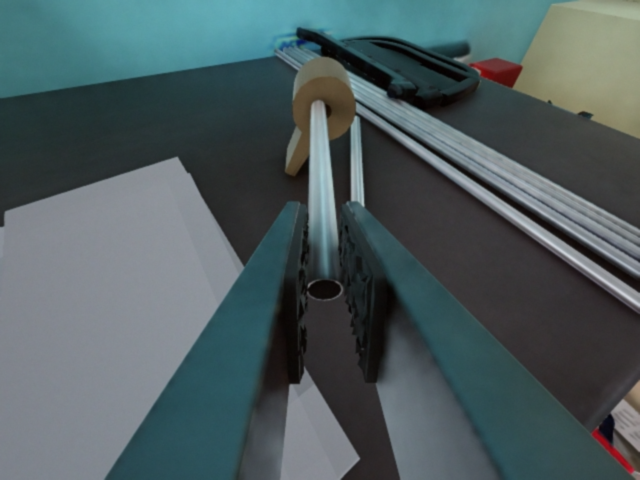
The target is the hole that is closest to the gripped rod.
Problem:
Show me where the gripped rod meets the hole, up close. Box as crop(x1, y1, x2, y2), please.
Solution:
crop(270, 60, 370, 160)
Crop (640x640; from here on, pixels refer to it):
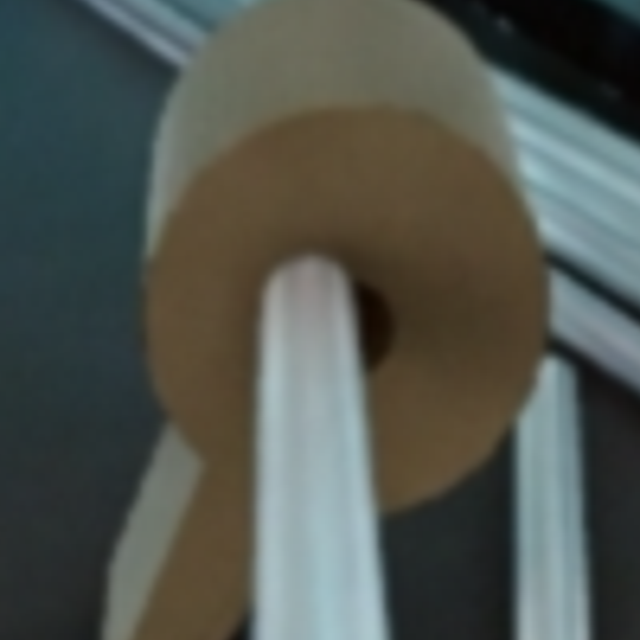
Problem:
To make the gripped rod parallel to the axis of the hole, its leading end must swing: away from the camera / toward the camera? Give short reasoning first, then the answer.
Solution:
Leading end at [308, 304]
50 mm back along its center line: [314, 463]
If it were straight, that would be at [321, 516]
The difference has a component of 52.1 px toward the camera
At about 9.1 px/mm, that's 52.1 / 9.1 = 5.7 mm
Its back end leans asin(5.7 / 50) = 7° that way, so its leading end points away from the camera
=> Toward
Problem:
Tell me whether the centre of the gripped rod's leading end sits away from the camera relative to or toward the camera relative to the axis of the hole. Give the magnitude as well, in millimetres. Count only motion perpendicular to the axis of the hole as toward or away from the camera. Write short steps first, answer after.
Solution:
Leading end at [308, 304], hole at [347, 331]
Gap along the axis ≈ 3.4 mm
Pushed straight in, it lands at [307, 292]
Its miss has a component of 41.8 px toward the camera
Scale that way ≈ 8.11 px/mm
Offset = 41.8 / 8.11 = 5.2 mm
=> 5.2 mm toward
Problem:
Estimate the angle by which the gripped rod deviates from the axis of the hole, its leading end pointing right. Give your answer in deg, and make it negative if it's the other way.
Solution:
0
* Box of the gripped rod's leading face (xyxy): [261, 254, 354, 353]
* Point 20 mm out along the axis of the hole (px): [354, 407]
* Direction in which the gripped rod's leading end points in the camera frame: [-0.02, -0.69, 0.72]
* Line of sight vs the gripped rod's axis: 17 deg
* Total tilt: 7 deg
